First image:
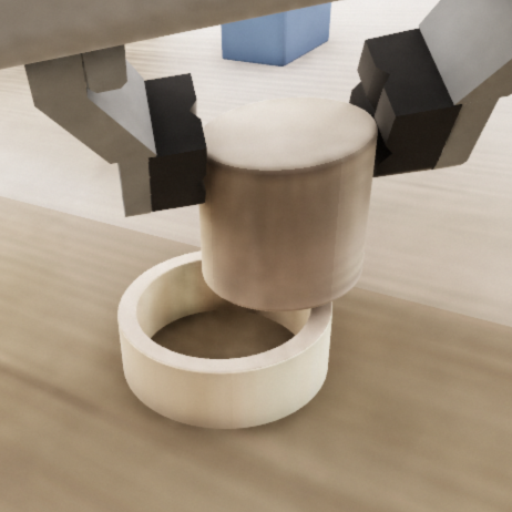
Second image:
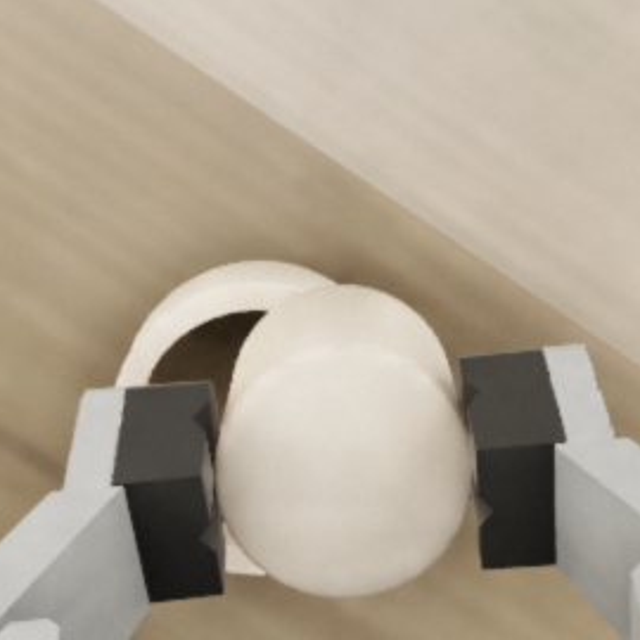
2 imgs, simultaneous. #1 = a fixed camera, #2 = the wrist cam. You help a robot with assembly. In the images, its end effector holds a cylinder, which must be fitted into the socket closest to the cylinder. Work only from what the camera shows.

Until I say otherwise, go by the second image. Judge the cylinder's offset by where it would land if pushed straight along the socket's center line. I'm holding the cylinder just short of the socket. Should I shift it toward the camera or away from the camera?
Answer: I should shift it away from the camera.
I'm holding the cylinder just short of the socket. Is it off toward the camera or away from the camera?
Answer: It's off toward the camera.
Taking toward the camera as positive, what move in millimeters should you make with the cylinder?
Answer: -7.2 mm
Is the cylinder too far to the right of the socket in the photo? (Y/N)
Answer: Y
